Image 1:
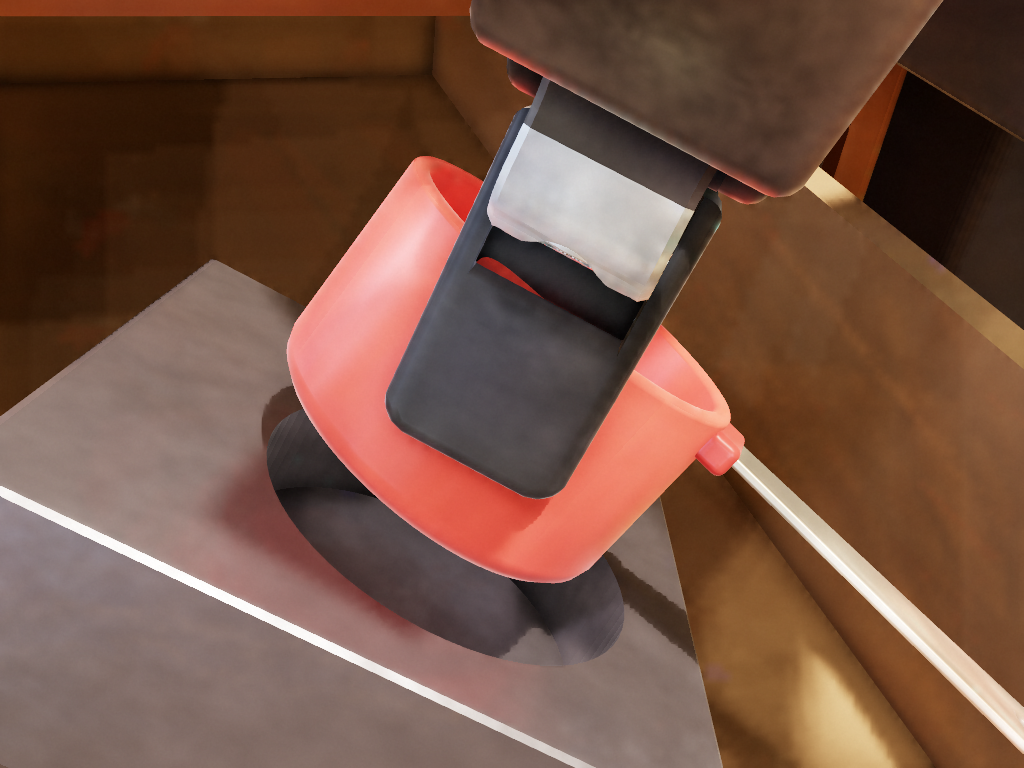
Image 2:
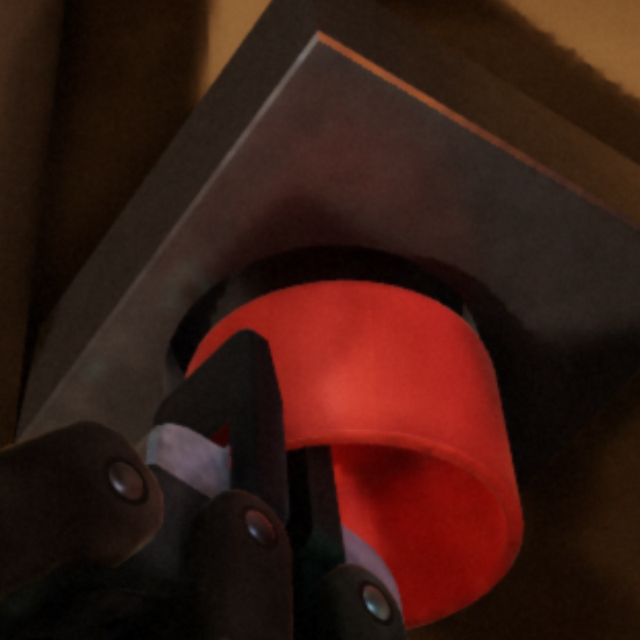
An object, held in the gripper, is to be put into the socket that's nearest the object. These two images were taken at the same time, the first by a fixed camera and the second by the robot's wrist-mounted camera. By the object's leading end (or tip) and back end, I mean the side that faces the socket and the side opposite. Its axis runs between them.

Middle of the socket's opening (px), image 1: (453, 519)
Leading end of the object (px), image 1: (435, 454)
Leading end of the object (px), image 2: (340, 378)
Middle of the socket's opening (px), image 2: (324, 377)
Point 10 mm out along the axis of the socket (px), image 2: (329, 416)
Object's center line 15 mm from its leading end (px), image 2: (342, 453)
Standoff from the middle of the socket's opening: 9 mm
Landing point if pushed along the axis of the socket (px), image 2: (334, 342)
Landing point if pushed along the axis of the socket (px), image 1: (405, 506)
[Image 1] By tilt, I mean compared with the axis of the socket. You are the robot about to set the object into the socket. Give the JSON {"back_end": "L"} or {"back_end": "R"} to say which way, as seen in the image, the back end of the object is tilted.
{"back_end": "R"}
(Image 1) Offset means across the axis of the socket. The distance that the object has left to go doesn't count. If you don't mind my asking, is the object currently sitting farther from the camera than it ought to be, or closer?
closer
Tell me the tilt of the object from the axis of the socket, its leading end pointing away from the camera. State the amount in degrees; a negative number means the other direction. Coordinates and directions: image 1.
-3
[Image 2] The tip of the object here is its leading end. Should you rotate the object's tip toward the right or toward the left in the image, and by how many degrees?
Toward the left, 5°
